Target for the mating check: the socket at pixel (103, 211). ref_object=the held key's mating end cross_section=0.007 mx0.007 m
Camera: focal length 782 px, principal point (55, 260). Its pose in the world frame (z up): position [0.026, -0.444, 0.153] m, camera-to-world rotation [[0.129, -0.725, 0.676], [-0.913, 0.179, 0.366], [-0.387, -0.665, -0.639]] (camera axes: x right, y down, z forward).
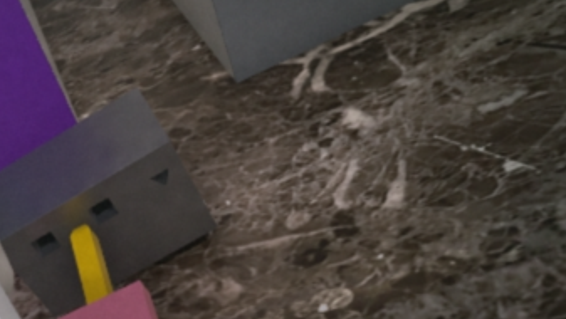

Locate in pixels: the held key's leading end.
(82, 230)
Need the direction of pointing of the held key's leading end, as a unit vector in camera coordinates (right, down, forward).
[-0.17, -0.74, 0.65]
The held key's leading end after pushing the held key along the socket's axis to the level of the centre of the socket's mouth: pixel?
(79, 224)
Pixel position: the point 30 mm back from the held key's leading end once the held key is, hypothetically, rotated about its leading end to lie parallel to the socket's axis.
(104, 291)
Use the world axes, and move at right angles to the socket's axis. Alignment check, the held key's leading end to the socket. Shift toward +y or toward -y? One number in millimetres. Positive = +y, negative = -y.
-8.1
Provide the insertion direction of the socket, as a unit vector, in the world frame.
[0.94, 0.35, 0.00]
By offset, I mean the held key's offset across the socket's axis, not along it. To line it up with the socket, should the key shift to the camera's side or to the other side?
the camera's side
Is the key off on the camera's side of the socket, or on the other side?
the other side
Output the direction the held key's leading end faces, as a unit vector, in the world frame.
[0.95, 0.26, 0.15]
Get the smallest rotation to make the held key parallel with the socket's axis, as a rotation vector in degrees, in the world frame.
[-3, 8, 5]
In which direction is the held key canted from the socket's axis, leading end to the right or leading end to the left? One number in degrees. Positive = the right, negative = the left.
4
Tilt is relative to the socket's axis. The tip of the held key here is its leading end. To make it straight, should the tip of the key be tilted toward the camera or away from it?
The tip should be tilted 9° away from the camera.
